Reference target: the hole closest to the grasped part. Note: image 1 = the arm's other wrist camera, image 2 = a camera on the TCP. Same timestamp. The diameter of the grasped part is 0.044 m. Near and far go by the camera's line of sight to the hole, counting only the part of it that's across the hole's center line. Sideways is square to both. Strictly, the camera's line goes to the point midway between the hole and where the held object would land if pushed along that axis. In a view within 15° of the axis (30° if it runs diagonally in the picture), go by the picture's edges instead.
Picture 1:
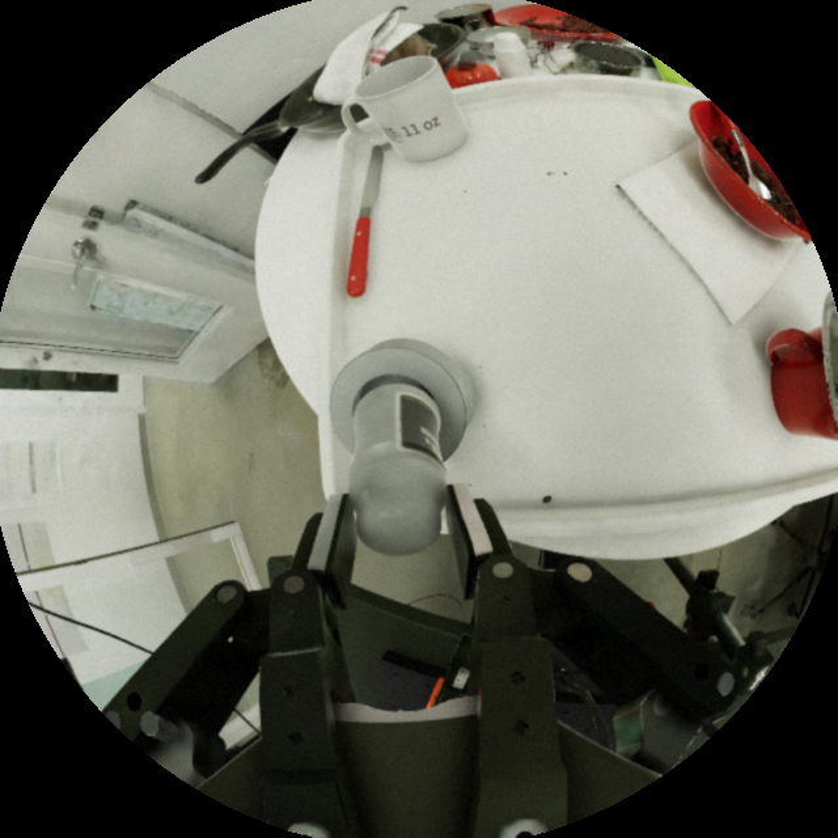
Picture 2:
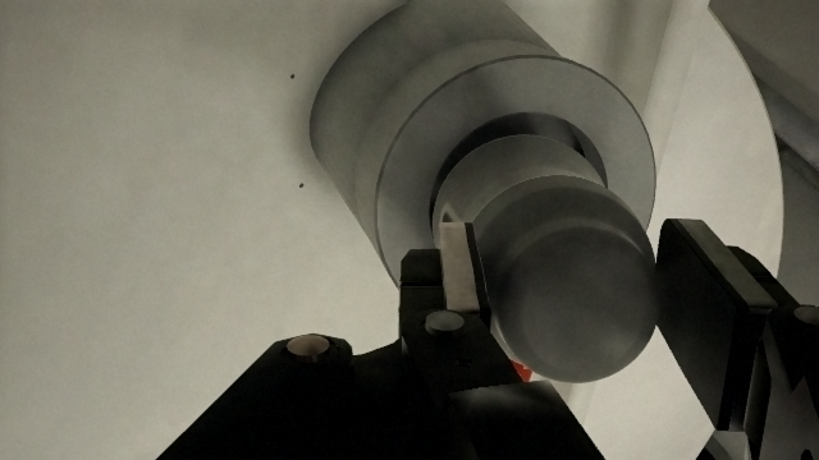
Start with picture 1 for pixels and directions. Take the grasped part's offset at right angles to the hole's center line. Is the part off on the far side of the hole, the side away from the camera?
No
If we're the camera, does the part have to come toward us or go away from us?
away from us
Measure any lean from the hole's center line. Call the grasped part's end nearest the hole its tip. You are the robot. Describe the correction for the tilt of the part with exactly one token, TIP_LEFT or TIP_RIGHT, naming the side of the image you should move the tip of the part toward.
TIP_RIGHT
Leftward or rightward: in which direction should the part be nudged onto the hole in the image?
Leftward
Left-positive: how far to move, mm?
2.0 mm
